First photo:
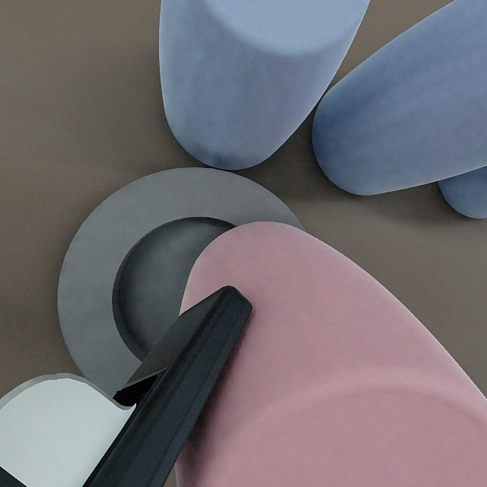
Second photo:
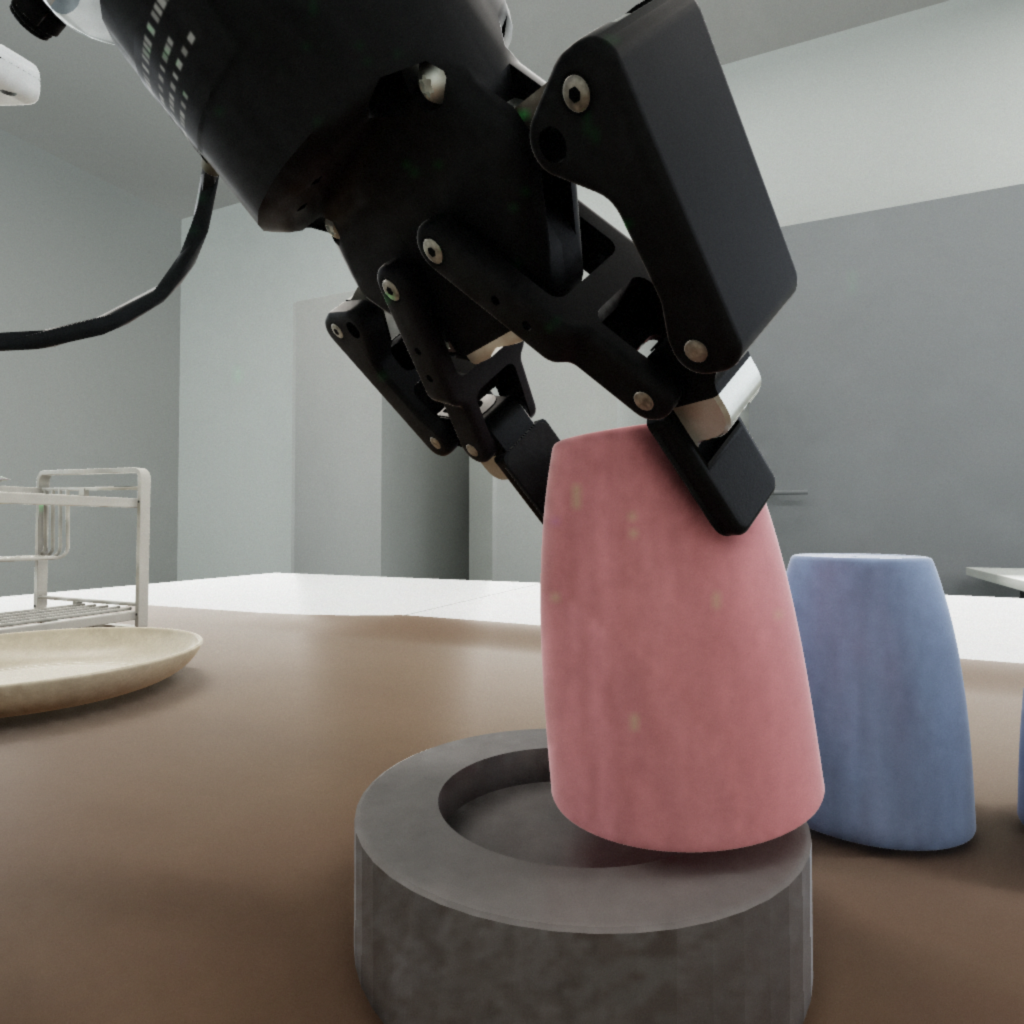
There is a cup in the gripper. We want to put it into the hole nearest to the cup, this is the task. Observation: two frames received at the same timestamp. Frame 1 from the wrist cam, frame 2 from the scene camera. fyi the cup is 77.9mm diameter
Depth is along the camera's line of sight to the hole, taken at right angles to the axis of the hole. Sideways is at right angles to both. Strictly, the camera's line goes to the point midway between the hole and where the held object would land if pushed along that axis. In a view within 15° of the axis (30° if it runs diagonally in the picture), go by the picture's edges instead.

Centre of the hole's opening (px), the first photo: (200, 299)
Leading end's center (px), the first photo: (263, 298)
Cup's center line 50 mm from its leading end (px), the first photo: (285, 348)
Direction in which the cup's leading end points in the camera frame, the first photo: [-0.07, -0.15, 0.99]
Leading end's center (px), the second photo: (680, 779)
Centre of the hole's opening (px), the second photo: (575, 794)
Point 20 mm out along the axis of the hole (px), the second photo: (574, 729)
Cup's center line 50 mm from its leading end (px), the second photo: (661, 614)
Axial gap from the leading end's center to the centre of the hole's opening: 6.6 mm
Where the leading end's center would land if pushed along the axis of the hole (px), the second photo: (681, 802)
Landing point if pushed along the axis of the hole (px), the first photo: (260, 295)

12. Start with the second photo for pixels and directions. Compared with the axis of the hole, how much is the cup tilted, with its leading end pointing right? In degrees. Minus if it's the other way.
6

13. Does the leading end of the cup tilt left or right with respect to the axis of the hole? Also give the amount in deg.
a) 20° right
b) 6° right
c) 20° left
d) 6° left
b

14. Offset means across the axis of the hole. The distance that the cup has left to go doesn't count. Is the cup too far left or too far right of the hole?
right

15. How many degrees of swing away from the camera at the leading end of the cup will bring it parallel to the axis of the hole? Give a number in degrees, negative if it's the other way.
-4

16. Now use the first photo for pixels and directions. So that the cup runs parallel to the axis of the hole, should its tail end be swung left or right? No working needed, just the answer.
Right
